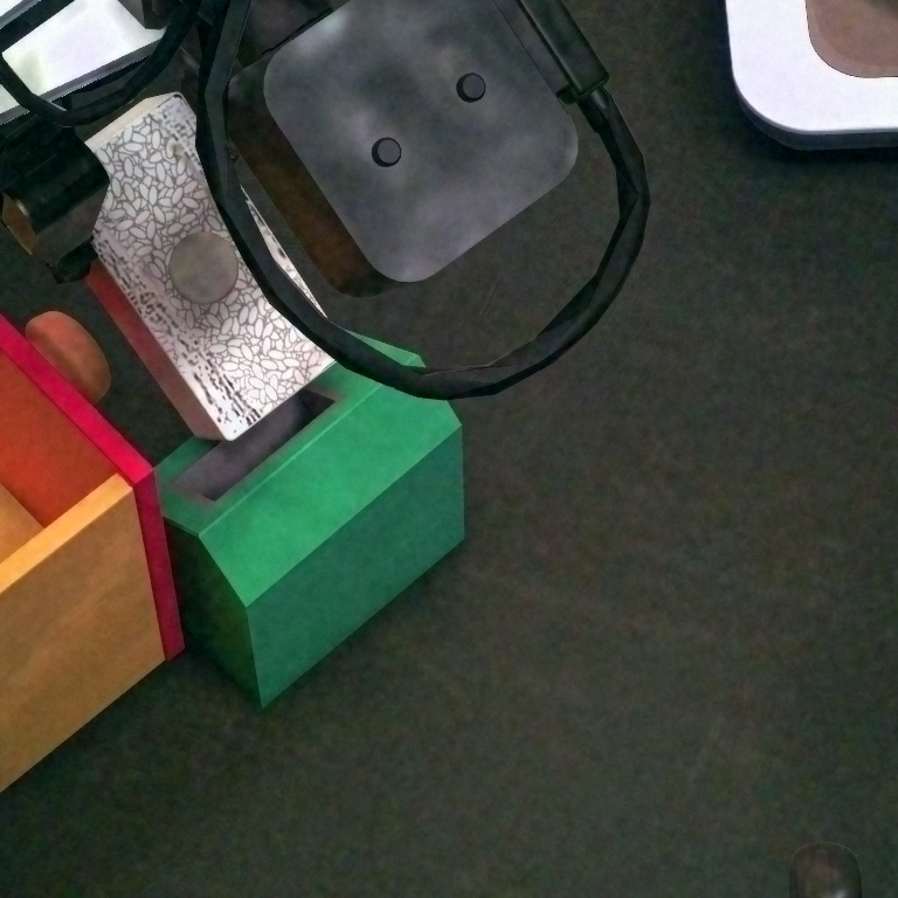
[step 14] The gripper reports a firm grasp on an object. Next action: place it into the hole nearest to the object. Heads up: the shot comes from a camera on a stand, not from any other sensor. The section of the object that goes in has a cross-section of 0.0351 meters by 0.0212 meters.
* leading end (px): [274, 397]
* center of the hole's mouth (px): [254, 441]
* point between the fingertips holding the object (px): [142, 209]
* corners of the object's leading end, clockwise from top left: [199, 442], [317, 352], [350, 352], [230, 444]
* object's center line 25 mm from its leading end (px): [212, 306]
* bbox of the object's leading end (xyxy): [199, 352, 350, 444]
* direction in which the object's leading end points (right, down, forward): [0.54, 0.81, 0.25]
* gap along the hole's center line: 4.7 mm
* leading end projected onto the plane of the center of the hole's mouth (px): [284, 413]

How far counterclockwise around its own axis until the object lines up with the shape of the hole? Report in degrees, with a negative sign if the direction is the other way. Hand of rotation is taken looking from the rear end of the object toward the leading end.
0

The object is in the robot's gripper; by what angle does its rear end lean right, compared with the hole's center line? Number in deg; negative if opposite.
-1

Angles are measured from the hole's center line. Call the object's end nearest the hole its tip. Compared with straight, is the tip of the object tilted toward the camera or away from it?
The tip is tilted 12° toward the camera.

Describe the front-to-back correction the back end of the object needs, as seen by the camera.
Leaning toward the camera

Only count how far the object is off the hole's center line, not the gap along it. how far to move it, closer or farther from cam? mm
closer, 3.7 mm

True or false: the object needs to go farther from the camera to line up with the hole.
False

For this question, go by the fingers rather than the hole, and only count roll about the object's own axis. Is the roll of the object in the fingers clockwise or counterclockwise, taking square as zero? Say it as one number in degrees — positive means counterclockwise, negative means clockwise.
-1
